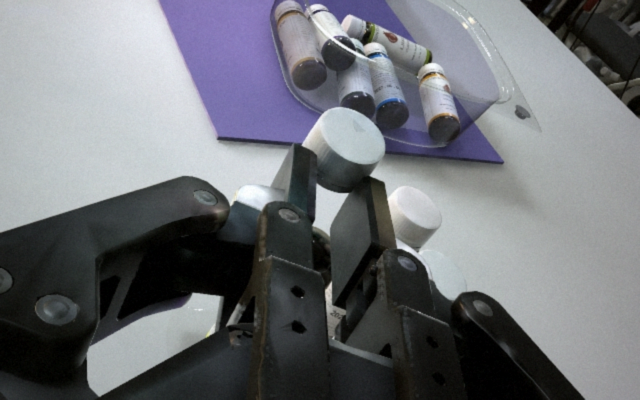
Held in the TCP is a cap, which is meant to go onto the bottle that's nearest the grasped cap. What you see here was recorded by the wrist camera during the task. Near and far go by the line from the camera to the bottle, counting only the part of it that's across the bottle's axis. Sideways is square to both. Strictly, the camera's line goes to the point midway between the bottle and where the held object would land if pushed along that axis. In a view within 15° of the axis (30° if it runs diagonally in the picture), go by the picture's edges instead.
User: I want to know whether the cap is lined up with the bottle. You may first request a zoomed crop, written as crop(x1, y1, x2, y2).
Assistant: crop(220, 80, 430, 290)
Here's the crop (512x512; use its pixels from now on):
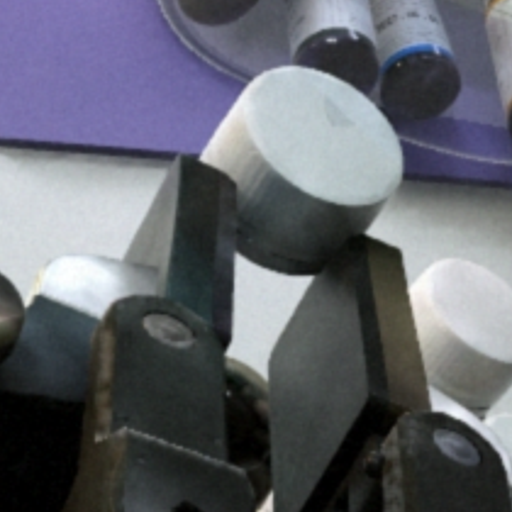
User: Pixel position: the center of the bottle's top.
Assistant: (232, 401)
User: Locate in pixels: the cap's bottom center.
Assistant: (274, 204)
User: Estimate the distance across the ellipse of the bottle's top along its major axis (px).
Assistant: 123
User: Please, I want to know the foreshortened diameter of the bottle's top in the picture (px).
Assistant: 78
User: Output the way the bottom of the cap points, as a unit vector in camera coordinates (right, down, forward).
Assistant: [-0.42, 0.56, 0.72]
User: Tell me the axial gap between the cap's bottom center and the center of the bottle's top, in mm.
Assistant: 27.1
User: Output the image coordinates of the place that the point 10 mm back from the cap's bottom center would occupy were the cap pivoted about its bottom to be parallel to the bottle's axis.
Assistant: (315, 146)
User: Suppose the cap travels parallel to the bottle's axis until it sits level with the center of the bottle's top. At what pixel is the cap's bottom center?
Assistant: (174, 344)
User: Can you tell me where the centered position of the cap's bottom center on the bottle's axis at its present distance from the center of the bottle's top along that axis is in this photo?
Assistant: (338, 265)
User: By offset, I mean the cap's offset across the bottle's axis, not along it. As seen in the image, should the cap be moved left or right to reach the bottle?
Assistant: Right
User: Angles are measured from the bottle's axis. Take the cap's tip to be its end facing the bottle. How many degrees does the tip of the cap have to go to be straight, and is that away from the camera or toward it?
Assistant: 9.3°, toward the camera
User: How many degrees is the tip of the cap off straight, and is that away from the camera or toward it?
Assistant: 9.3°, away from the camera
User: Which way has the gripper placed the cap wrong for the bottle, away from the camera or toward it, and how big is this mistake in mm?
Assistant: Away from the camera, 2.3 mm.
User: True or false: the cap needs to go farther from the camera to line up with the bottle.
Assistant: False
